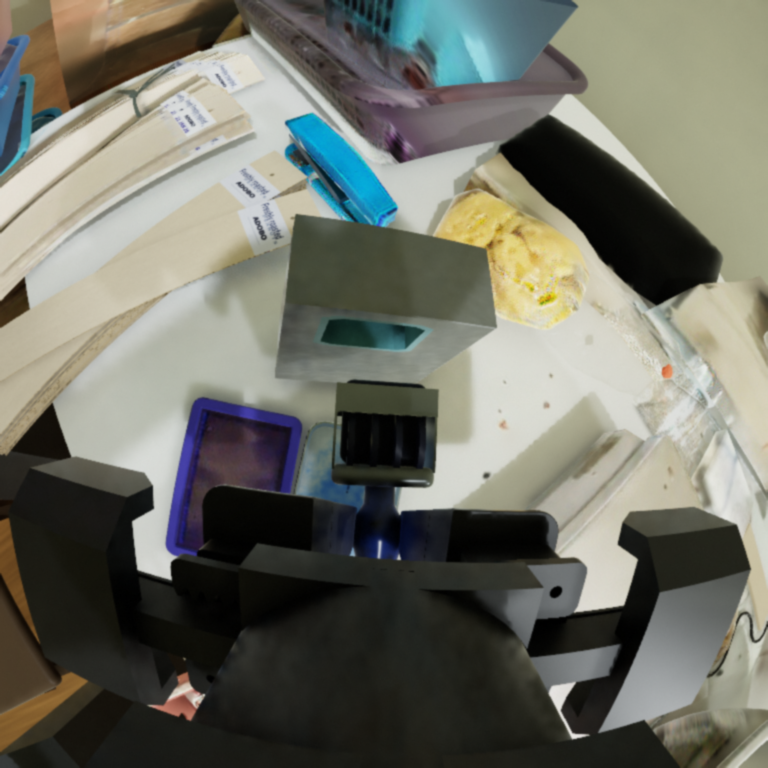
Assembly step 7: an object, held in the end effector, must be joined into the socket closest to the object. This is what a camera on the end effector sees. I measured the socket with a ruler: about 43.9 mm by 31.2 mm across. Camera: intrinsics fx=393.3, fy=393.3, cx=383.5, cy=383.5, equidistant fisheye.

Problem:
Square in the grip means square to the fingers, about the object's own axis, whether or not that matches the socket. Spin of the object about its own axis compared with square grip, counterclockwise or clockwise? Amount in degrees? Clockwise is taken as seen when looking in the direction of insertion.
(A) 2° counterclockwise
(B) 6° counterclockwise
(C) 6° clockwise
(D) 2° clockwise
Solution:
C

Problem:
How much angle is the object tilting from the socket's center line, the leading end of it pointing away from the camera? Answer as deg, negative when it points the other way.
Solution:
-5

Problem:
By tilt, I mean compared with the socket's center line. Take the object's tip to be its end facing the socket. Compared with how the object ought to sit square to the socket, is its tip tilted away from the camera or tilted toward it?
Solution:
Toward it

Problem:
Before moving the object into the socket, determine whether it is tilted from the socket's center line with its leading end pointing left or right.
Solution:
Right

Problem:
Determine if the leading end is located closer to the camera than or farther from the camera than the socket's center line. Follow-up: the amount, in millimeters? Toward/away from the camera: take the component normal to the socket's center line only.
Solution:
Closer, 12.9 mm

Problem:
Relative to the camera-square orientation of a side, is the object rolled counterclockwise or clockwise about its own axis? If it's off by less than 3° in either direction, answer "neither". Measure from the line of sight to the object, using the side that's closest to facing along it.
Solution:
Clockwise

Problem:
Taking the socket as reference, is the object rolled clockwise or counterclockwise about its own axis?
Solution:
Counterclockwise

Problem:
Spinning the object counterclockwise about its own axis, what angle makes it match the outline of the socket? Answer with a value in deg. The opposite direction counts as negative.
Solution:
-10

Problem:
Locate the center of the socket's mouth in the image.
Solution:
[370, 335]

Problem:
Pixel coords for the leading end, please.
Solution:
[385, 383]

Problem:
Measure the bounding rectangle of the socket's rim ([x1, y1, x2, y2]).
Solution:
[319, 317, 427, 350]

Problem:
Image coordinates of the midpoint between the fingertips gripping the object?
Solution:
[382, 518]

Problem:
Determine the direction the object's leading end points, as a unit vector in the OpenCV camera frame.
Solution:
[0.05, -0.98, 0.17]

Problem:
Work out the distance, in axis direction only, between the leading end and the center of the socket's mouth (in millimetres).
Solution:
26.5 mm

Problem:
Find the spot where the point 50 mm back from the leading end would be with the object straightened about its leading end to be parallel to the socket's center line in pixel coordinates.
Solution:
[386, 504]

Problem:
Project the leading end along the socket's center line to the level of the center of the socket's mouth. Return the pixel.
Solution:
[384, 324]

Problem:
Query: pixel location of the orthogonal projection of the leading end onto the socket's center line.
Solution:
[370, 390]
